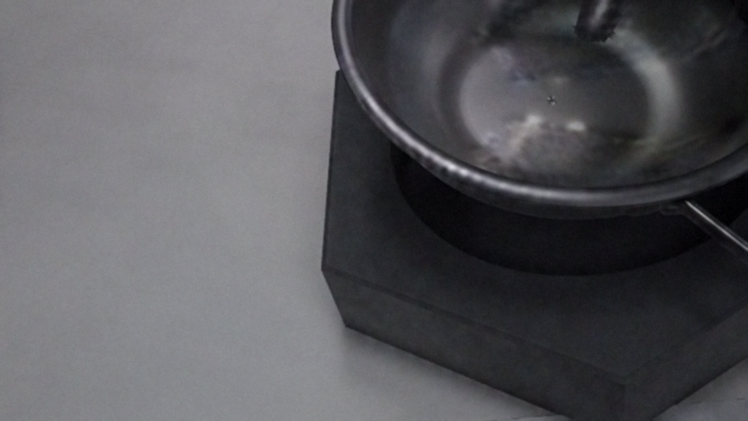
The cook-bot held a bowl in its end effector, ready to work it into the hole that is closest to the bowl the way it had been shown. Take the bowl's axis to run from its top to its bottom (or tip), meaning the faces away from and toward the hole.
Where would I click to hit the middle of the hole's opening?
(571, 124)
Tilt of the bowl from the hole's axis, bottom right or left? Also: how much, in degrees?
left, 9 degrees
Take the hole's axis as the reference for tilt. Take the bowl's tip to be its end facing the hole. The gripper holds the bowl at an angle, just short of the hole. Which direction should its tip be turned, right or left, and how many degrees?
Right, 9 degrees
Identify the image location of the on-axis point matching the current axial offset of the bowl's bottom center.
(570, 110)
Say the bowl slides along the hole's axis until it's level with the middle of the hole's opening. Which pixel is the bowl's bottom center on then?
(553, 116)
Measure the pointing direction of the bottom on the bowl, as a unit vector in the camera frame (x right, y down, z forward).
[0.06, 0.56, 0.83]
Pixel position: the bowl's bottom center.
(552, 102)
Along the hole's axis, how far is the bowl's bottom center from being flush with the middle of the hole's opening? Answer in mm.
4.7 mm
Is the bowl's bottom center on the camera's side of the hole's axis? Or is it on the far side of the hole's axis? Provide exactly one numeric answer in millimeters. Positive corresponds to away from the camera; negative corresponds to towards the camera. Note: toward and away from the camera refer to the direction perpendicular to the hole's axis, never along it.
+3.2
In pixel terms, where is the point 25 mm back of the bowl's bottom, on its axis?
(566, 22)
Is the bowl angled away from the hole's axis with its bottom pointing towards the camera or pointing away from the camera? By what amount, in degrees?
away, 6 degrees
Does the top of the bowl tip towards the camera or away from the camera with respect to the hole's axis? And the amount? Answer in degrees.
towards, 6 degrees
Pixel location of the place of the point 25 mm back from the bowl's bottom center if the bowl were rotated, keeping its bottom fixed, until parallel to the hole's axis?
(547, 14)
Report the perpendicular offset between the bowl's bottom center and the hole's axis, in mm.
5.2 mm
